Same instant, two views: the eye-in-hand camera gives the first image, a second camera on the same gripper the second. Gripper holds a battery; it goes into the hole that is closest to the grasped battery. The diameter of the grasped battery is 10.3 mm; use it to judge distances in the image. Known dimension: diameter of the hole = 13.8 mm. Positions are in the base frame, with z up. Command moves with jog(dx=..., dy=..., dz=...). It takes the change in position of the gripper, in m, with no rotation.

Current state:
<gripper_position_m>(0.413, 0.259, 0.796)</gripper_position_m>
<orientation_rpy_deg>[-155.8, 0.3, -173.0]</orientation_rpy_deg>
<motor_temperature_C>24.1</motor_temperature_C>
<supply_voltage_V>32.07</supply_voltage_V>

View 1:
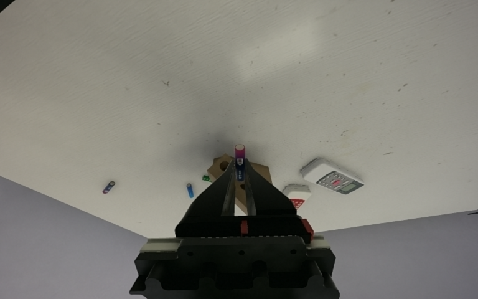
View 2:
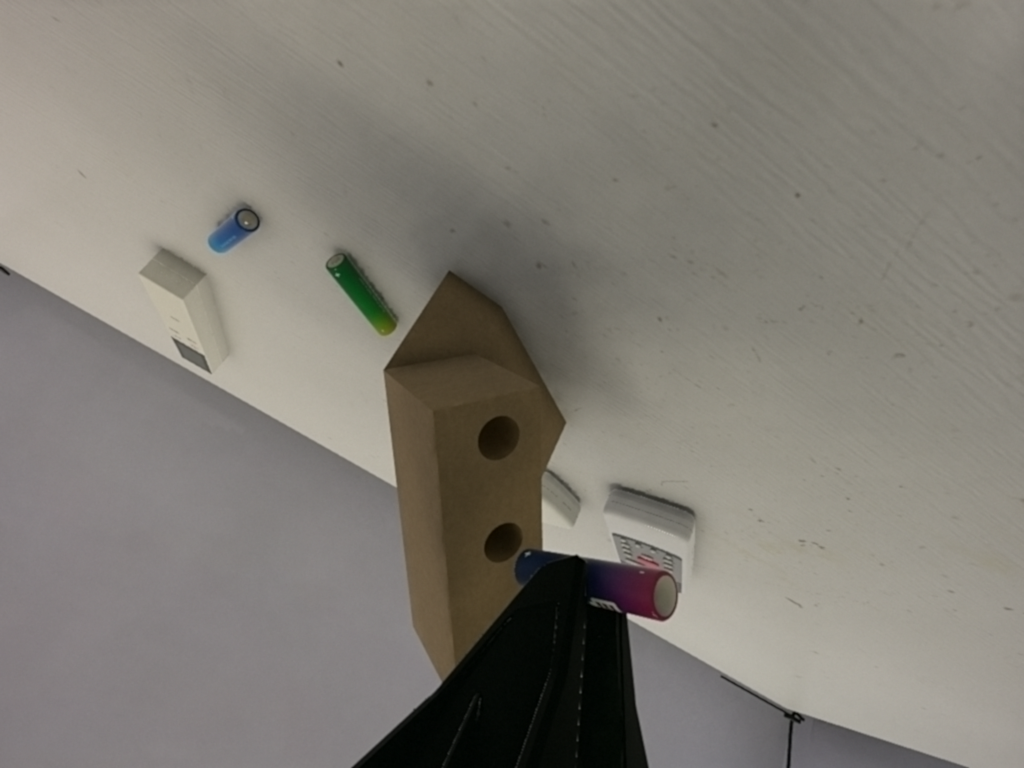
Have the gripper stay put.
jog(dx=0.000, dy=0.000, dz=0.000)
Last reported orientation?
[-155.8, 0.3, -173.0]
